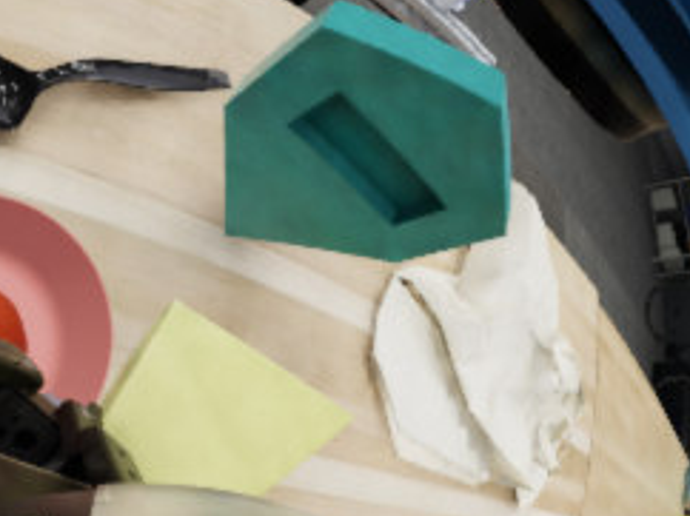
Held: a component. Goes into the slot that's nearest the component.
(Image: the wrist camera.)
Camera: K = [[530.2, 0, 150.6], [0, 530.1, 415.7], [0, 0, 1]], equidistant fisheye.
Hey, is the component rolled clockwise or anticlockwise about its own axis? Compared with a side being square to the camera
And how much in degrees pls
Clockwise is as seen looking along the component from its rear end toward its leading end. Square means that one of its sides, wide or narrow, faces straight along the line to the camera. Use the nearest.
18° clockwise

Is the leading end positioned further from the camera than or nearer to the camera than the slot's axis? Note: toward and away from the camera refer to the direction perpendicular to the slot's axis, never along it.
nearer

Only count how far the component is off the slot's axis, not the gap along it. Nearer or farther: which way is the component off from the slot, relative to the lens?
Nearer

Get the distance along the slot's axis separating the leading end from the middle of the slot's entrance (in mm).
122

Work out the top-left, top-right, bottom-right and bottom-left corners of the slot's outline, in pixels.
(285, 125), (338, 90), (448, 208), (391, 227)

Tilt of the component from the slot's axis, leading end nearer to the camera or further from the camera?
further

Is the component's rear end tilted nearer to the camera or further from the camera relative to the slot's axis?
nearer

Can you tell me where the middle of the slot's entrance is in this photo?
(369, 164)

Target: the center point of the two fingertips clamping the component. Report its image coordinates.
(135, 481)

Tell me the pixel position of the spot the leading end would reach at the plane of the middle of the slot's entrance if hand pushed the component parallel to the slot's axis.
(347, 147)

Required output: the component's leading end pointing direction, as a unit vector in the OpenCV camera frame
[0.45, -0.86, 0.22]

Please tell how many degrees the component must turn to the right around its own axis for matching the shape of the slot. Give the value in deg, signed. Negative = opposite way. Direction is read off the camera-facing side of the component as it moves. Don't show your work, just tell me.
11

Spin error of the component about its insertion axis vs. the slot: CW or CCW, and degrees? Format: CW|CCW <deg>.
CCW 11

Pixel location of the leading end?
(248, 370)

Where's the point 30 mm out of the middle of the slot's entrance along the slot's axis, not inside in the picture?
(352, 208)

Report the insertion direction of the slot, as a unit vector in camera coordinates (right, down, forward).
[0.45, -0.88, 0.18]
